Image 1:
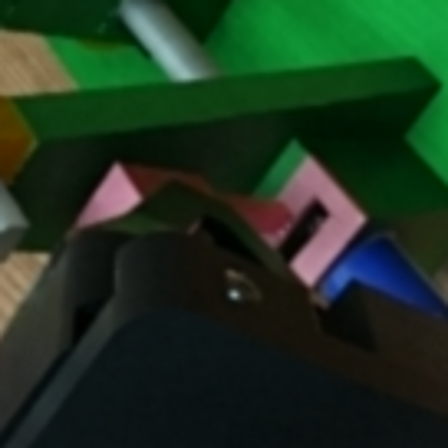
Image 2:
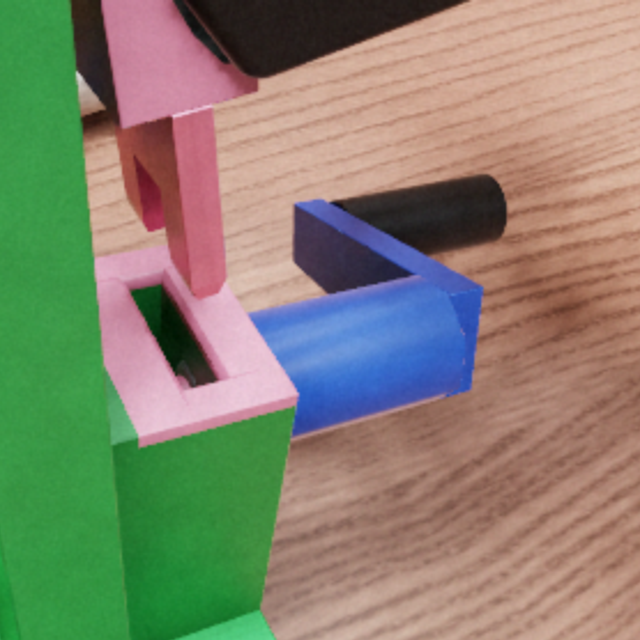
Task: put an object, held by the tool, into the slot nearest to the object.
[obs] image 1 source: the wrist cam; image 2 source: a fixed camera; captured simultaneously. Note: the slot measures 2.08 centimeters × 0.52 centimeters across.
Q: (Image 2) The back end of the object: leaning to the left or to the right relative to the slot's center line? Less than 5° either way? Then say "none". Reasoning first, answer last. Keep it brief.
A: Leading end at (176, 253)
20 mm back along its center line: (156, 94)
If it were straight, that would be at (183, 94)
The difference has a component of 26.9 px to the left
At about 9.98 px/mm, that's 26.9 / 9.98 = 2.7 mm
Its back end leans asin(2.7 / 20) = 8° that way, so its leading end points to the right
Final answer: left
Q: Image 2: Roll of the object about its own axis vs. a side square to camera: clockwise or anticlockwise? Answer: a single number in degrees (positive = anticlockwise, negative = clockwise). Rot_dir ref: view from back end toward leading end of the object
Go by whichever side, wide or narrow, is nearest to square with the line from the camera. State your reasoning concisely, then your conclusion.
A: Across its leading end, its midline runs from (161, 258) to (191, 248)
Square to the camera, that would run from (160, 255) to (193, 251)
So it's rolled about 18° anticlockwise
Final answer: 18
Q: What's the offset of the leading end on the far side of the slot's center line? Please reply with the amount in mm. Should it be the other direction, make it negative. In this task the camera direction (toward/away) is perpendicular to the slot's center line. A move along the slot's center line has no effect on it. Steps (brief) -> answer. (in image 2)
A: Image 2: leading end at (176, 253), slot at (171, 325)
Image 1: leading end at (267, 242), slot at (295, 238)
Let g be the gap along the axis, d the offset away from image 2's camera, and s the offset to the right in image 2
s ≈ 0.3 mm
In image 2 it looks 8.4 mm out along the axis: 0.75 g + 0.66 d = 8.4
In image 1 it looks 6.1 mm out along the axis: 0.6 g - 0.77 d - 0.23 s = 6.1
Solving: g = 10.8 mm, d = 0.4 mm
Final answer: 0.4
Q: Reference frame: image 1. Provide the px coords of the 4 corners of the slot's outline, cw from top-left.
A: (314, 196), (330, 213), (277, 279), (262, 261)
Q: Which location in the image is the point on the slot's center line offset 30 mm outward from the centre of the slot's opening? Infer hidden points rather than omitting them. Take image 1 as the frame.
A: (205, 248)
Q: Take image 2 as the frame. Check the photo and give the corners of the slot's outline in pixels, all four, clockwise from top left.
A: (122, 279), (163, 271), (225, 376), (181, 387)
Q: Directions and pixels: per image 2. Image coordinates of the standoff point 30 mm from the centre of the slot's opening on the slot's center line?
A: (179, 104)
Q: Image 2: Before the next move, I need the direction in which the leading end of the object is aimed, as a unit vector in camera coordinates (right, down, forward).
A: [0.02, 0.68, 0.73]
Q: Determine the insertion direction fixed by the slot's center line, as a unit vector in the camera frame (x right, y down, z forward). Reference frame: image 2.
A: [-0.11, 0.68, 0.72]
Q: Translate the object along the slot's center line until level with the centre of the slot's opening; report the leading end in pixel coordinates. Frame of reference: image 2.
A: (174, 323)
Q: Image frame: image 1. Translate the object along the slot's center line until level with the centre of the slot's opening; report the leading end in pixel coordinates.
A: (297, 239)
